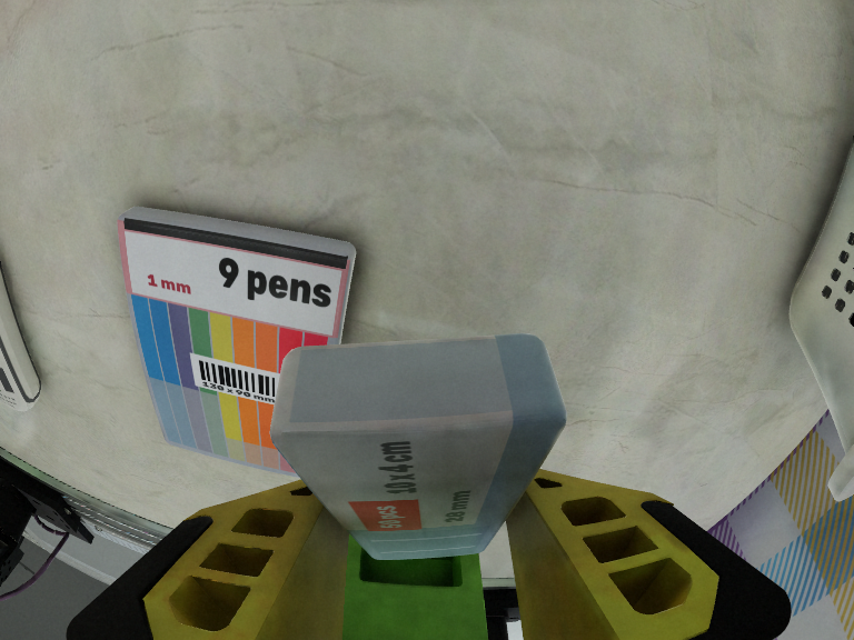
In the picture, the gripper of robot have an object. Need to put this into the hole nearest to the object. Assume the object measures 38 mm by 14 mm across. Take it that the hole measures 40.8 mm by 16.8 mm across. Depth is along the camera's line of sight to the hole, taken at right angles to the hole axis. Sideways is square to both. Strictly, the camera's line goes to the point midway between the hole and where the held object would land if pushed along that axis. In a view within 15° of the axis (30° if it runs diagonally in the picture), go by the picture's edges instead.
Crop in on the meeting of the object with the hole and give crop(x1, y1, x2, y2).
crop(260, 230, 670, 640)
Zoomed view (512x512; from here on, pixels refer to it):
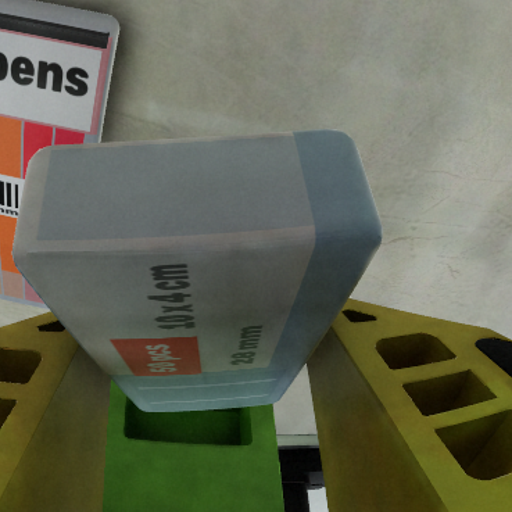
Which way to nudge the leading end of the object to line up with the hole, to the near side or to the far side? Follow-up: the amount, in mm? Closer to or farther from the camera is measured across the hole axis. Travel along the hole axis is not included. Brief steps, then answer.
Leading end at [208, 386], hole at [189, 419]
Gap along the axis ≈ 24.8 mm
Pushed straight in, it lands at [189, 416]
Its miss has a component of 3.3 px to the far side
Scale that way ≈ 2.76 px/mm
Offset = 3.3 / 2.76 = 1.2 mm
=> 1.2 mm to the near side
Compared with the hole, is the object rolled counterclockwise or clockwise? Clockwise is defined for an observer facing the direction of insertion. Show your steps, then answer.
Across its leading end, its midline runs from [143, 389] to [273, 380]
Matched to the hole, that would run from [143, 385] to [273, 384]
So it's rolled about 4° counterclockwise
=> counterclockwise
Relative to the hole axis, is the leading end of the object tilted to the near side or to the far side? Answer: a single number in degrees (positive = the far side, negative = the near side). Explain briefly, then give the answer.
Leading end at [208, 386]
50 mm back along its center line: [204, 336]
If it were straight, that would be at [267, 287]
The difference has a component of 65.0 px to the near side
At about 4.05 px/mm, that's 65.0 / 4.05 = 16.0 mm
Its rear end leans asin(16.0 / 50) = 19° that way, so its leading end points to the far side
=> 19
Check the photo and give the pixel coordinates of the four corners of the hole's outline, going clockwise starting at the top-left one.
[126, 390], [249, 400], [252, 445], [123, 437]
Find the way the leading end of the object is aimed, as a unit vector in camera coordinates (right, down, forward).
[0.02, 0.69, 0.73]
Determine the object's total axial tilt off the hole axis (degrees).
20
